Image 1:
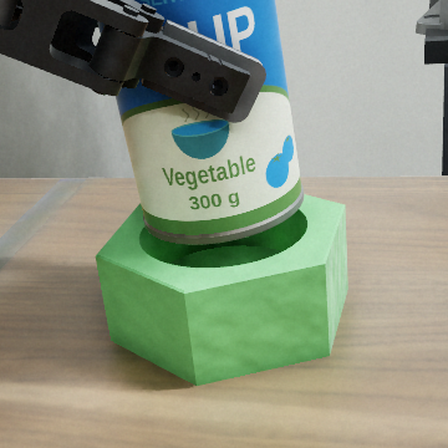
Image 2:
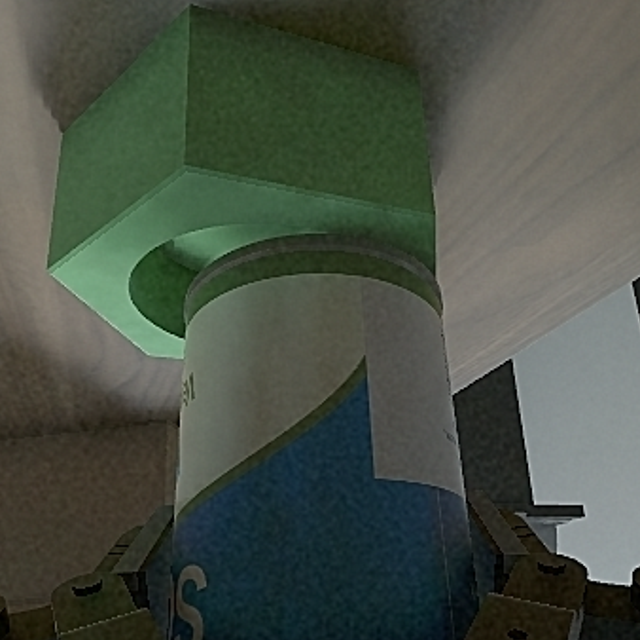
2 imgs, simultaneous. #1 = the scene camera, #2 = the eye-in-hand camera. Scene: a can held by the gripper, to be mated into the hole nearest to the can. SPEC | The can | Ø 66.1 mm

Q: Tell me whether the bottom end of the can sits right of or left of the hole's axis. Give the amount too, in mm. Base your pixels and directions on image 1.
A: right, 1 mm

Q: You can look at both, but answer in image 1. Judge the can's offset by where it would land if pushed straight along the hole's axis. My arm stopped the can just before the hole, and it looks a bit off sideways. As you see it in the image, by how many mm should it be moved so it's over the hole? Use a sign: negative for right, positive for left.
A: +1 mm

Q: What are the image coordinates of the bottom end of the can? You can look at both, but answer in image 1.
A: (223, 207)

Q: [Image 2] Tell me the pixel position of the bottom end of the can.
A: (314, 314)

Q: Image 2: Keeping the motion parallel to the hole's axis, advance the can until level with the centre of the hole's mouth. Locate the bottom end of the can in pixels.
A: (313, 302)

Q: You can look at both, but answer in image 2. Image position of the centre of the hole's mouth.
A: (263, 300)

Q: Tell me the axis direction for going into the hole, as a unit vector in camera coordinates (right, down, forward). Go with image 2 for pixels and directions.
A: [-0.05, -0.95, 0.31]

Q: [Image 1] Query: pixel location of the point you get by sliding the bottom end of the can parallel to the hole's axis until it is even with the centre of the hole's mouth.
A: (224, 215)

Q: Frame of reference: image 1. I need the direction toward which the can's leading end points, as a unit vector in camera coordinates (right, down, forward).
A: [0.20, 0.87, 0.45]

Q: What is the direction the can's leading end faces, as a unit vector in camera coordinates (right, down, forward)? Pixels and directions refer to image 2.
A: [-0.04, -0.92, 0.38]

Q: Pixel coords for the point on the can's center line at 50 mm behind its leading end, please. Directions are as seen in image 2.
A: (320, 503)

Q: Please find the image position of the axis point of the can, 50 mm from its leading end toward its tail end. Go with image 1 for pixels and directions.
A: (200, 88)

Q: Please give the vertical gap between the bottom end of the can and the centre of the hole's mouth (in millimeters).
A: 4 mm

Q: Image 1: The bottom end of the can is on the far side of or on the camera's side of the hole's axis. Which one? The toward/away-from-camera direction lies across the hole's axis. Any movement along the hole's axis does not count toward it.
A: far side

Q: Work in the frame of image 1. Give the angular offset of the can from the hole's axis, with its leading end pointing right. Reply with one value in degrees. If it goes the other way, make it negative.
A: 4

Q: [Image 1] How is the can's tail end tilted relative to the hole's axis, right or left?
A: left

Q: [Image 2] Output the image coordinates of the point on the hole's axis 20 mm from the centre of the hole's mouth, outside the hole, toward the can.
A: (264, 372)

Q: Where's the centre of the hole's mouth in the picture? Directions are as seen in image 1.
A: (222, 228)

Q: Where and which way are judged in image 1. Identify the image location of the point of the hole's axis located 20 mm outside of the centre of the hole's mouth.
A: (217, 181)
